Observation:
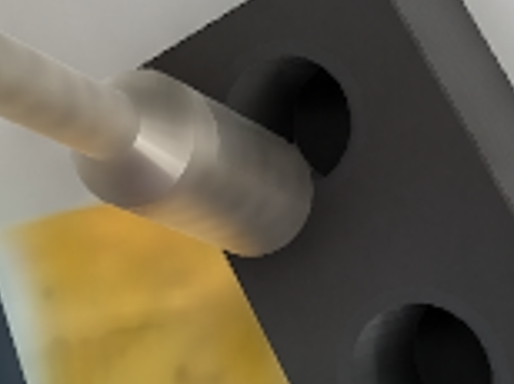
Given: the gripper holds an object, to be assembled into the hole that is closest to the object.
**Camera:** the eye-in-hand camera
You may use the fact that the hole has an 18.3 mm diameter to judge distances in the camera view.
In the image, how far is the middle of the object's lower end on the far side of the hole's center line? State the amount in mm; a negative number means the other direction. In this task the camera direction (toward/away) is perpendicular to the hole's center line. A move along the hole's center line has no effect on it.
+3.1
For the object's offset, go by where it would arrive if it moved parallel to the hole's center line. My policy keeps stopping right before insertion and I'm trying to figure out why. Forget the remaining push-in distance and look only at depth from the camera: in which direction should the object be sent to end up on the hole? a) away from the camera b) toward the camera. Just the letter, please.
b
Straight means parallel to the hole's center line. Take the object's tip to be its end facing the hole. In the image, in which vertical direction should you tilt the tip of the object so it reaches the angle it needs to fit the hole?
Up
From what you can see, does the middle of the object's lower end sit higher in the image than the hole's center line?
no
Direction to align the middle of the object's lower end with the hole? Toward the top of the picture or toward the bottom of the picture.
up
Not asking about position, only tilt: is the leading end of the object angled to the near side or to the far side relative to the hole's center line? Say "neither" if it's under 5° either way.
neither
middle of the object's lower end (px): [254, 193]
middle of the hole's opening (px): [285, 122]
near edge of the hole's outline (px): [351, 118]
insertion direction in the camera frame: [0.54, 0.11, 0.83]
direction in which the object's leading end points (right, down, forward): [0.56, 0.31, 0.77]
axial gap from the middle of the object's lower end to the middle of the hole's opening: 5.3 mm
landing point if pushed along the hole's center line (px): [269, 192]
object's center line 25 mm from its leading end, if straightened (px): [176, 200]
